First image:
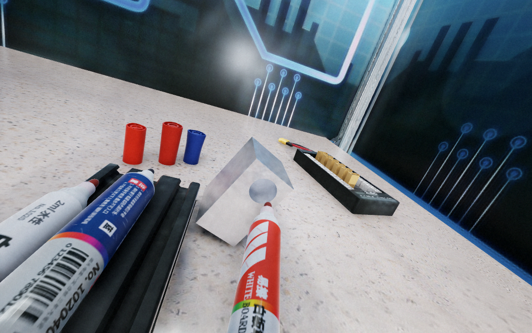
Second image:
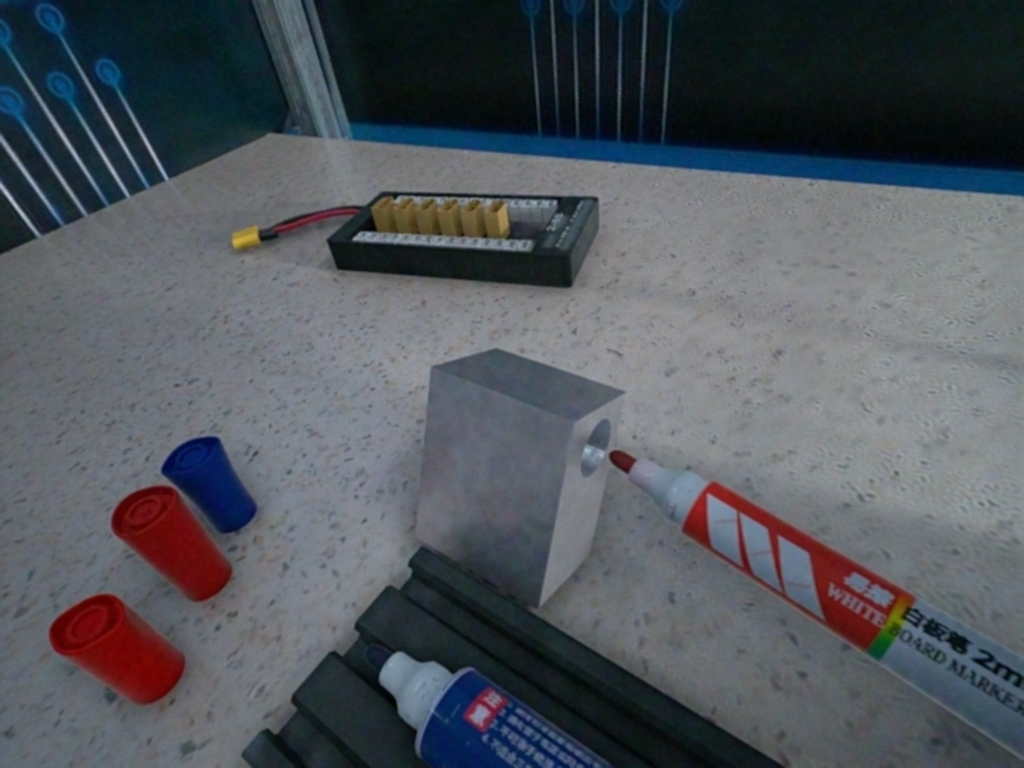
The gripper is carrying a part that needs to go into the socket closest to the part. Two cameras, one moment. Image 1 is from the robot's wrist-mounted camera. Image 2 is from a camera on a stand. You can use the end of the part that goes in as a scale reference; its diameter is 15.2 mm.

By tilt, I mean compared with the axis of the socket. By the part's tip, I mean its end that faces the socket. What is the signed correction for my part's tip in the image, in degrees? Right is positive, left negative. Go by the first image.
-10°

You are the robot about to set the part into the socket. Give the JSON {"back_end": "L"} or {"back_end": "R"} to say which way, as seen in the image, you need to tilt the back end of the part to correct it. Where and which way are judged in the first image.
{"back_end": "R"}

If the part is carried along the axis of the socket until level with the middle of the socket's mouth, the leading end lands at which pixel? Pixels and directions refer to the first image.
(267, 201)

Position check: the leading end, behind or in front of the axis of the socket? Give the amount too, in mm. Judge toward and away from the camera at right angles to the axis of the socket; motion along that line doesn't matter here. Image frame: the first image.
Behind, 8 mm

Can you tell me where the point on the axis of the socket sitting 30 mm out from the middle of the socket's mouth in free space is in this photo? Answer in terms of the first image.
(269, 223)

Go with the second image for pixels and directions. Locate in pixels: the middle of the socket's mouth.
(596, 448)

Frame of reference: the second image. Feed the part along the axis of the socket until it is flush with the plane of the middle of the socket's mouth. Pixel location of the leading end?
(605, 451)

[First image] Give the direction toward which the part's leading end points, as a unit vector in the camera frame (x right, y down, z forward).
[0.07, -0.38, 0.92]

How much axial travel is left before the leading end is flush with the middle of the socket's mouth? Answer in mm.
1 mm

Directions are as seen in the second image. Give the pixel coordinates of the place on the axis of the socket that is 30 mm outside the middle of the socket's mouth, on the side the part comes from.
(712, 494)

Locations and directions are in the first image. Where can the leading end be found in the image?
(268, 203)

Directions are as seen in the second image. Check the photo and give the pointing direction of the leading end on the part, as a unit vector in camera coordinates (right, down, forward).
[-0.72, -0.43, 0.55]

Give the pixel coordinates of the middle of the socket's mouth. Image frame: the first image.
(263, 191)

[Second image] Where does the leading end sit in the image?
(609, 453)

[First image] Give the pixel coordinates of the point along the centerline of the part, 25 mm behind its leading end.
(265, 230)

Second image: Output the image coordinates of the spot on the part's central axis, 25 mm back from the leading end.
(693, 504)
